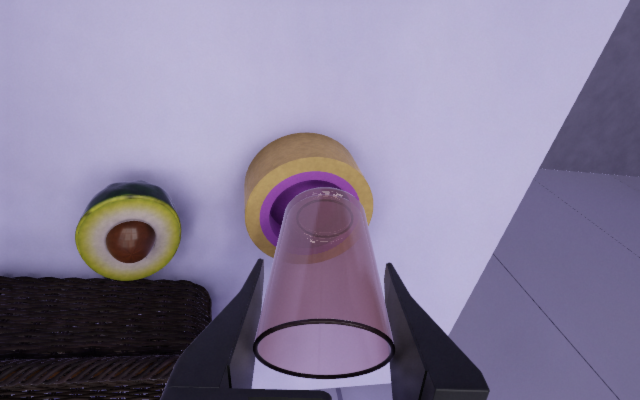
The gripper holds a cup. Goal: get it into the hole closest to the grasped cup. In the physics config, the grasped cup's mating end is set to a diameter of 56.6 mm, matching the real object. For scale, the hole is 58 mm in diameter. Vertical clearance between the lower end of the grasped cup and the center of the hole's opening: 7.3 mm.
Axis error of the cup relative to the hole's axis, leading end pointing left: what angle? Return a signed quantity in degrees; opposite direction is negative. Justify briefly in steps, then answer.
Leading end at [324, 212]
50 mm back along its center line: [324, 276]
If it were straight, that would be at [341, 263]
The difference has a component of 20.7 px left
At about 1.76 px/mm, that's 20.7 / 1.76 = 11.8 mm
Its back end leans asin(11.8 / 50) = 14° that way, so its leading end points right
Answer: -14
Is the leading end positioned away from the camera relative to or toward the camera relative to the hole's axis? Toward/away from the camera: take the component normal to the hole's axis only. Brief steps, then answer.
Leading end at [324, 212], hole at [311, 216]
Gap along the axis ≈ 7.3 mm
Pushed straight in, it lands at [322, 206]
Its miss has a component of 5.4 px toward the camera
Scale that way ≈ 1.16 px/mm
Offset = 5.4 / 1.16 = 4.7 mm
Answer: toward
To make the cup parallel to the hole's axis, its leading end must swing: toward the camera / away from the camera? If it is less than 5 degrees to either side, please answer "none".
away
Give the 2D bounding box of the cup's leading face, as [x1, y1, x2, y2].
[287, 185, 362, 236]
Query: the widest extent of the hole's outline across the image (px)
83 px
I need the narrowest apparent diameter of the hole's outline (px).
67 px
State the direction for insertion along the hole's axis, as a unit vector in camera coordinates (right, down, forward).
[-0.18, -0.54, 0.82]
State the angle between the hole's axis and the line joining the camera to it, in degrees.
37 degrees
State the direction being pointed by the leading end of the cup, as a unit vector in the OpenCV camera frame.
[0.02, -0.71, 0.70]
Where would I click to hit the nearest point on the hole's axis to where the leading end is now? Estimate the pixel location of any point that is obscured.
[312, 222]
